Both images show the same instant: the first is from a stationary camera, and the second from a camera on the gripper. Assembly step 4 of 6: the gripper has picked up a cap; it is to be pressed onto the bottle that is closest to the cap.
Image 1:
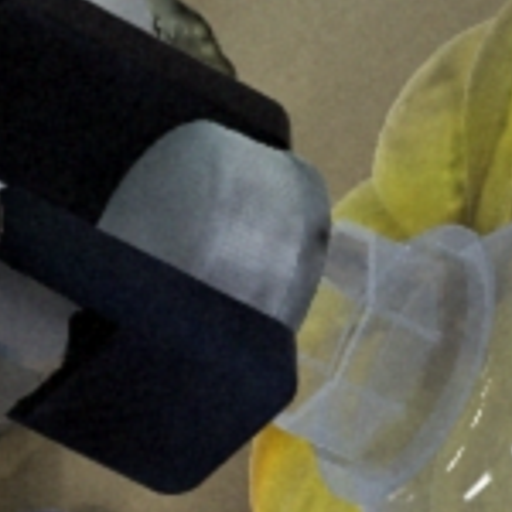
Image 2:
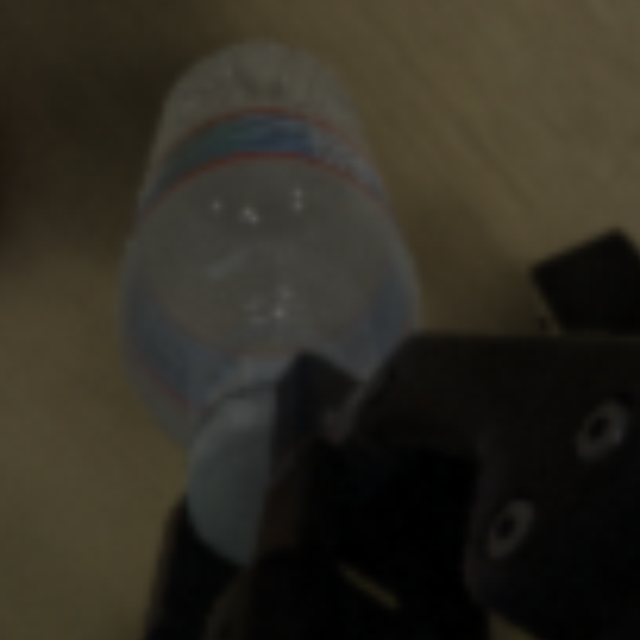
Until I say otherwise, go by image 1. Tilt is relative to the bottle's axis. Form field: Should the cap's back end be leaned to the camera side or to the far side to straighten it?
The back end should be leaned 2° to the far side.
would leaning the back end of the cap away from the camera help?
yes
